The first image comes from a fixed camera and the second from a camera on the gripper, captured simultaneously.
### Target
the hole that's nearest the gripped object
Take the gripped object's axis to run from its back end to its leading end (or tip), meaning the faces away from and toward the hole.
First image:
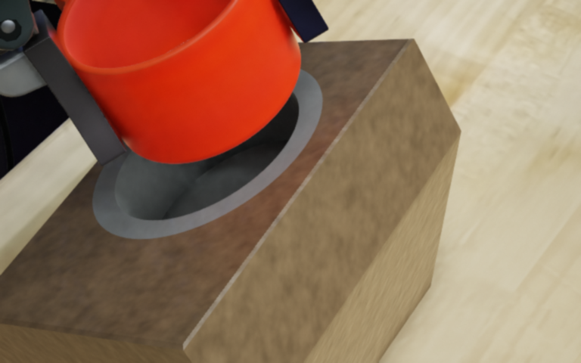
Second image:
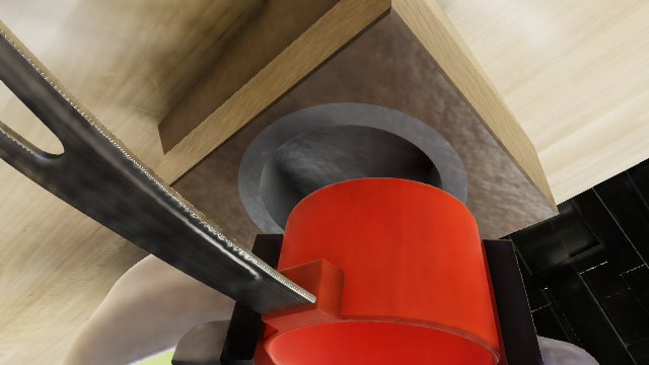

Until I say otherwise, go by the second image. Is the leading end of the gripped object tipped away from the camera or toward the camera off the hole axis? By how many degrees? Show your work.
If it were straight, the gripped object would be seen about 50° from end-on
It's seen about 58° from end-on
Its back end leans 58 - 50 = 8° away from the camera, so its leading end points toward the camera
So: 8° toward

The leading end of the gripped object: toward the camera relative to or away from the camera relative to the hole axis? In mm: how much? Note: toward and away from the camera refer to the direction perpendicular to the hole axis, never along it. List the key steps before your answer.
The second image: leading end at [379, 229], hole at [349, 198]
The first image: leading end at [213, 95], hole at [205, 148]
Let g be the gap along the axis, d the offset away from the second image's camera, and s the offset to the right in the second image
s ≈ 8.9 mm
In the second image it looks 7.7 mm out along the axis: 0.72 g + 0.7 d - 0.03 s = 7.7
In the first image it looks 10.3 mm out along the axis: 0.88 g - 0.48 d - 0.04 s = 10.3
Solving: g = 11.7 mm, d = -0.7 mm
So: 0.7 mm toward
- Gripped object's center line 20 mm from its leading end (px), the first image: [179, 39]
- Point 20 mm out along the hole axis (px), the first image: [168, 89]
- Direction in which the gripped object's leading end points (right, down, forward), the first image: [0.39, 0.66, 0.64]
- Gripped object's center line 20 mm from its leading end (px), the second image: [378, 297]
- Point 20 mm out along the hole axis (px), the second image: [345, 252]
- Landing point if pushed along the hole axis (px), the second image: [379, 198]
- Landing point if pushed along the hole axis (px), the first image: [234, 130]

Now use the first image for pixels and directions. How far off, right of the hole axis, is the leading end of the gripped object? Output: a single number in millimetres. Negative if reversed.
8.9

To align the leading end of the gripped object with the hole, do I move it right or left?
Left
